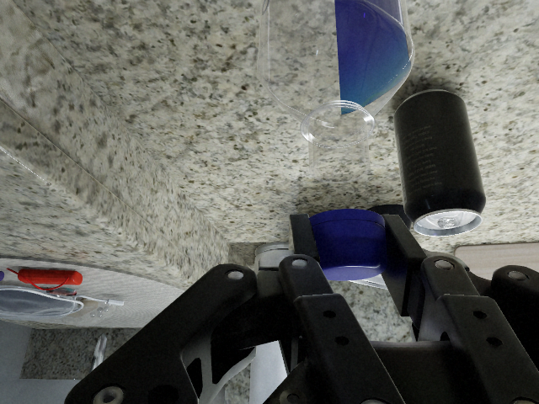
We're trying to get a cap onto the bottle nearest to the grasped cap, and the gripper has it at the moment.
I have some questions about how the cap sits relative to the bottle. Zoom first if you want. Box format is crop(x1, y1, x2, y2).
crop(230, 120, 410, 300)
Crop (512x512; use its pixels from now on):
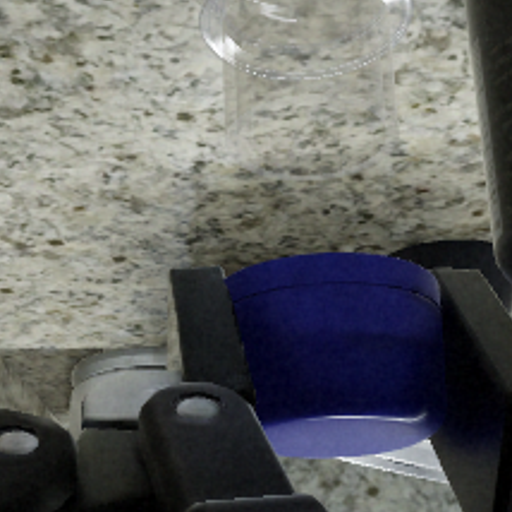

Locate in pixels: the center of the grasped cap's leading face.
(323, 292)

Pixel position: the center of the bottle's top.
(311, 139)

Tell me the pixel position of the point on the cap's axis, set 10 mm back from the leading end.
(328, 364)

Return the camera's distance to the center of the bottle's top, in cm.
18.3 cm

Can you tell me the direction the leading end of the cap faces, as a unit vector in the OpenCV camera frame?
[0.01, -0.92, 0.38]

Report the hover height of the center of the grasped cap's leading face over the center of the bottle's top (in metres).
0.0257 m

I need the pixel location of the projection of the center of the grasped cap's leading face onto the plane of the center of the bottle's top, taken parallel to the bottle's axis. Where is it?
(314, 126)

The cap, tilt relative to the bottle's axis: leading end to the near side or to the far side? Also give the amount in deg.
Near side, 3 degrees

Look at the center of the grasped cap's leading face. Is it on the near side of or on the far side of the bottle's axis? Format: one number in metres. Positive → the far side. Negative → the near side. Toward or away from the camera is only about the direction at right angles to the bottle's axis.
-0.0039

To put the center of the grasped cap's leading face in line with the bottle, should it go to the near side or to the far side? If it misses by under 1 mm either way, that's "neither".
Far side

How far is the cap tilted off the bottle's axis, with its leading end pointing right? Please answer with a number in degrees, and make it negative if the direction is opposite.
0

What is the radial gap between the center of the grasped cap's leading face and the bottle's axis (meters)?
0.0039 m
